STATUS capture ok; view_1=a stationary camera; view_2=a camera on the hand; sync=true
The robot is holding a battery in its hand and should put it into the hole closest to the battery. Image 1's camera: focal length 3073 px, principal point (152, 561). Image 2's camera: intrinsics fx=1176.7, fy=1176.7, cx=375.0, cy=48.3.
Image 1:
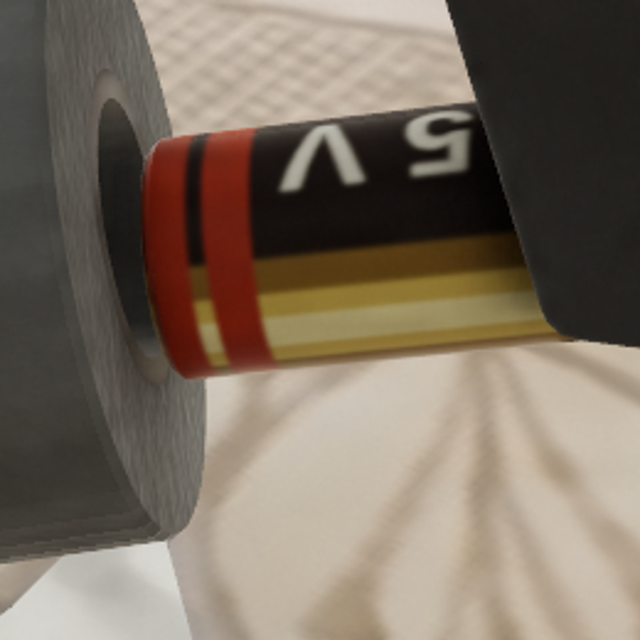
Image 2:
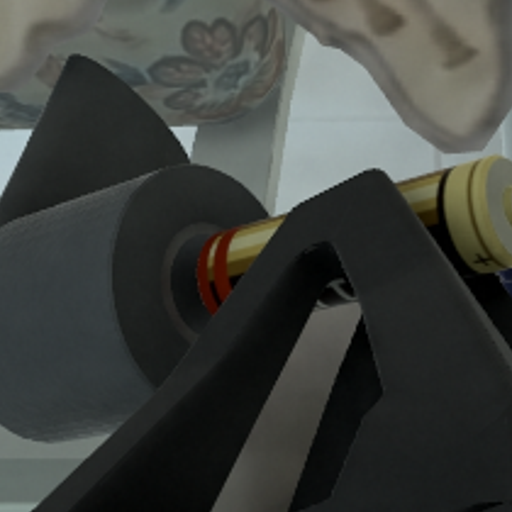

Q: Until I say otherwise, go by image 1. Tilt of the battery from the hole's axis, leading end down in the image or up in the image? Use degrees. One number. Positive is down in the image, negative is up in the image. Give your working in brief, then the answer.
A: Leading end at (162, 260)
10 mm back along its center line: (330, 242)
If it were straight, that would be at (329, 233)
The difference has a component of 8.9 px down in the image
At about 17.37 px/mm, that's 8.9 / 17.37 = 0.5 mm
Its tail end leans asin(0.5 / 10) = 3° that way, so its leading end points up in the image
Answer: -3

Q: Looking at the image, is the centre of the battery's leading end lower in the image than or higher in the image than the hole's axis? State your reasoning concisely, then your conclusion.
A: Leading end at (162, 260), hole at (132, 228)
Gap along the axis ≈ 1.5 mm
Pushed straight in, it lands at (138, 264)
Its miss has a component of 36.8 px down in the image
Scale that way ≈ 17.15 px/mm
Offset = 36.8 / 17.15 = 2.1 mm
Answer: Lower
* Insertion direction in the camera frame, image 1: [-0.97, 0.14, 0.21]
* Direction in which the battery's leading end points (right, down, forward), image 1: [-0.97, 0.08, 0.22]
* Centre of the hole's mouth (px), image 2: (210, 286)
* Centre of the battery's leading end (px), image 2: (227, 280)
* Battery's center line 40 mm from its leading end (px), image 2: (455, 223)
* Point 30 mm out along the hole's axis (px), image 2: (368, 246)
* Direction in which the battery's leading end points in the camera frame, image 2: [-0.80, 0.29, 0.52]
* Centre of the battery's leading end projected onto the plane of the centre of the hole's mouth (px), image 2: (220, 282)

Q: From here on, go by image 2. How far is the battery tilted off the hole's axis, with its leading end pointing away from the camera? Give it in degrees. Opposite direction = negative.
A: -3

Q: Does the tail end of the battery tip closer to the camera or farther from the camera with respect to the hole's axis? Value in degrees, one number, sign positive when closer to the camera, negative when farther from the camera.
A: -3
